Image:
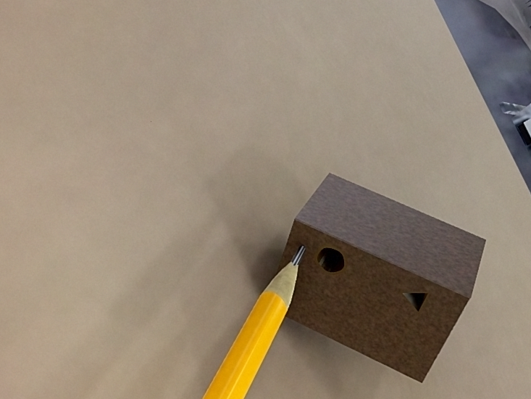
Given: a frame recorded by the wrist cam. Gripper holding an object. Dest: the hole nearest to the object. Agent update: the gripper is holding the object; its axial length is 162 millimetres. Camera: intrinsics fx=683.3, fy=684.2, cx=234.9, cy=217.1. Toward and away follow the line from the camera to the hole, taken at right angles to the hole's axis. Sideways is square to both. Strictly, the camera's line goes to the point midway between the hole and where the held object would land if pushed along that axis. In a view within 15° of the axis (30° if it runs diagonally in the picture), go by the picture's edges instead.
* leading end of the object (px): [303, 246]
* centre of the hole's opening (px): [330, 260]
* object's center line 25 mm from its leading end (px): [273, 303]
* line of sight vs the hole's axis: 36 degrees
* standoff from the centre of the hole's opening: 0 mm
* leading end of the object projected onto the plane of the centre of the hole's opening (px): [304, 245]
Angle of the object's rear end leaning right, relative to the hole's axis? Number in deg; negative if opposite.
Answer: 4
